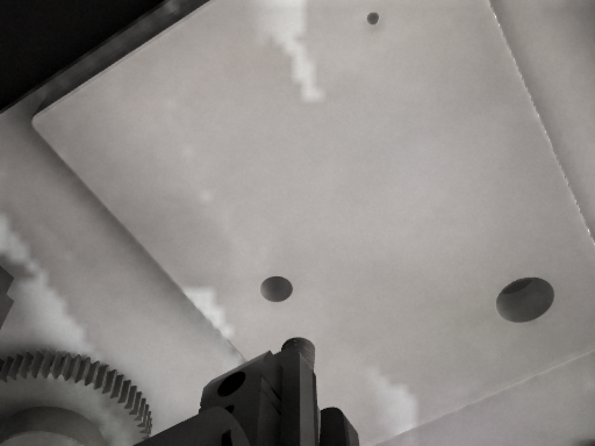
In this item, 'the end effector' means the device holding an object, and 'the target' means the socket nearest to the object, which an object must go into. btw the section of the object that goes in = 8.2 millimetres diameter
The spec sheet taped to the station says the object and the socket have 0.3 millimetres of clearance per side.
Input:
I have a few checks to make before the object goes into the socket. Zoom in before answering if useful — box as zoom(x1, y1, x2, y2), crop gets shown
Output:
zoom(240, 210, 420, 390)
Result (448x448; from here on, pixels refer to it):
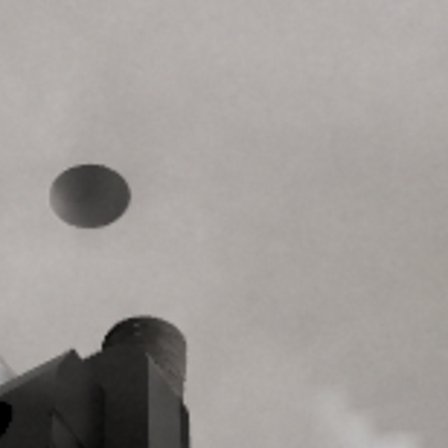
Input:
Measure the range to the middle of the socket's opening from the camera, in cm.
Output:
18.8 cm
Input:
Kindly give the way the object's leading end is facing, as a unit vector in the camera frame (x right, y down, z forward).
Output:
[0.08, -0.50, 0.86]
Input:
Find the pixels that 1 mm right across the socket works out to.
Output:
8.9
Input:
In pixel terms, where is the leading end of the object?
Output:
x=144, y=348
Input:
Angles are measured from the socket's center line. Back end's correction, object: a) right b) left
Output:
a
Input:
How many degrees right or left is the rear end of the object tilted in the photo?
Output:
7° left.
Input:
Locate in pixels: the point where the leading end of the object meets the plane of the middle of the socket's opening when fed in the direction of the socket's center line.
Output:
x=130, y=163
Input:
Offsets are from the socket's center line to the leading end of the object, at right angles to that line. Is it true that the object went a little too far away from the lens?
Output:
No
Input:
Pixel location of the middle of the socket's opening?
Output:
x=89, y=197
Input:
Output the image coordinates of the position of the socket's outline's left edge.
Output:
x=48, y=199
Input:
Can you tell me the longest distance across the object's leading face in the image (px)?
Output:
86 px
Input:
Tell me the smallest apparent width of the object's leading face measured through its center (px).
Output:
65 px
